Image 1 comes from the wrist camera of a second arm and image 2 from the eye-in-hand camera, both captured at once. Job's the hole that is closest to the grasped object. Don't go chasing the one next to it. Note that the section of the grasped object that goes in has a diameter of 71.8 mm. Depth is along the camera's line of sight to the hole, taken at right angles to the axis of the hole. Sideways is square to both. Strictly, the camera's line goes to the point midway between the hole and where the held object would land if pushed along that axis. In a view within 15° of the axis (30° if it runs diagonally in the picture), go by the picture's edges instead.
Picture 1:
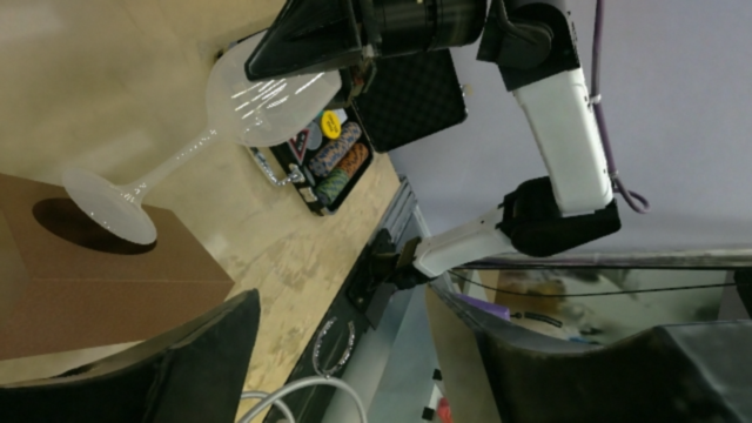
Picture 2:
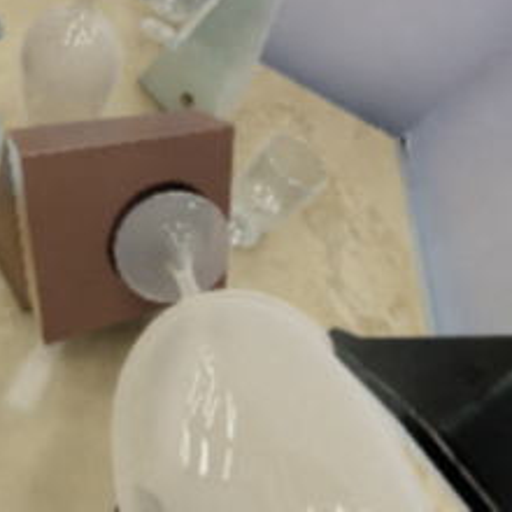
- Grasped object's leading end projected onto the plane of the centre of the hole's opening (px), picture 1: (101, 225)
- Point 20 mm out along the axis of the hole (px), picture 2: (177, 251)
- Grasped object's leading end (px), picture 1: (111, 208)
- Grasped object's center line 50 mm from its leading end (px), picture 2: (187, 284)
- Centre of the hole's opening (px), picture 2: (163, 236)
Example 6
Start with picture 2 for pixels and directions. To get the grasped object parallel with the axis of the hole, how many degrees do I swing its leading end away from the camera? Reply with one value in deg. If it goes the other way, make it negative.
-18
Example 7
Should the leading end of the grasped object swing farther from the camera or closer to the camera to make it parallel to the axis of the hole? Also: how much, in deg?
Closer, 18 degrees
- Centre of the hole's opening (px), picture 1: (101, 225)
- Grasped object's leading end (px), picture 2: (173, 247)
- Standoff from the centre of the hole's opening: 15.2 mm
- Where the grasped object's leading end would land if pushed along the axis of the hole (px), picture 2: (163, 236)
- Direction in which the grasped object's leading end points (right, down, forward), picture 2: [-0.15, -0.23, 0.96]
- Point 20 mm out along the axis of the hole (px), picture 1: (115, 203)
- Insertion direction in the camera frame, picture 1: [-0.55, 0.83, 0.06]
